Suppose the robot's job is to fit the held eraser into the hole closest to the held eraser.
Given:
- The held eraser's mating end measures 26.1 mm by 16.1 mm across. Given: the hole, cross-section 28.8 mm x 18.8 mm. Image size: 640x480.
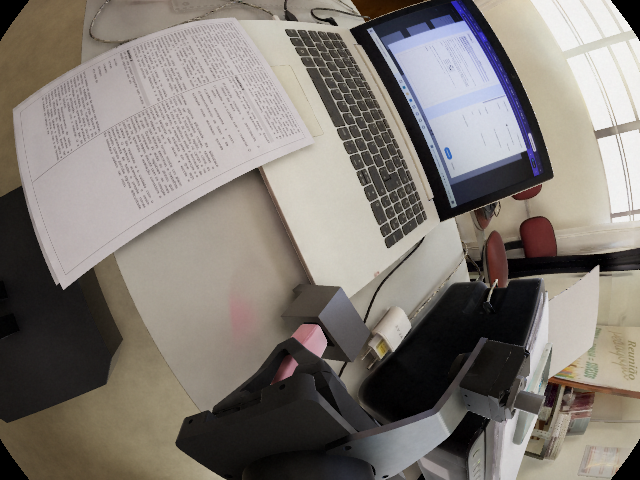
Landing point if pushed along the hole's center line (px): (318, 328)
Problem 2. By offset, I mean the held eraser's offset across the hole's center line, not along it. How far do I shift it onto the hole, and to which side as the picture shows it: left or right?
3 mm to the right
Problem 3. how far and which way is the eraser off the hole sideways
3 mm left
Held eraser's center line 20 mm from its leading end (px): (304, 350)
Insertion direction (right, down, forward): [0.53, -0.52, 0.67]
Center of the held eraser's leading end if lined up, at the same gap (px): (316, 337)
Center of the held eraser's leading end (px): (315, 331)
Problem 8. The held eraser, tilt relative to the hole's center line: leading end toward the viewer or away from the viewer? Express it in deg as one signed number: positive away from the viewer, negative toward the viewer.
7
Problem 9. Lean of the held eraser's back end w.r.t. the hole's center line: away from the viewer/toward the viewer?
Toward
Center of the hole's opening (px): (319, 334)
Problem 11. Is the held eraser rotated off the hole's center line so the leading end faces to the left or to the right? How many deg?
4 deg left
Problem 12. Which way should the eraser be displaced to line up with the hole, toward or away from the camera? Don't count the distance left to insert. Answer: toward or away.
away
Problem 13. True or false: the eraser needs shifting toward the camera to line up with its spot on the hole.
False
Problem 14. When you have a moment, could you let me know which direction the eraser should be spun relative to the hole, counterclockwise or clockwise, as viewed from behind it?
Counterclockwise
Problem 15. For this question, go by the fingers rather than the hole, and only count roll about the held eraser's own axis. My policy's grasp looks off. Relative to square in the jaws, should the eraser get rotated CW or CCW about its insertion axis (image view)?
CCW
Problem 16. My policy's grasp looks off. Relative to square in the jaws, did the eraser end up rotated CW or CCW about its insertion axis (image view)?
CW
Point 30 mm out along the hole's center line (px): (298, 361)
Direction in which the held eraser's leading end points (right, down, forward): [0.43, -0.47, 0.77]
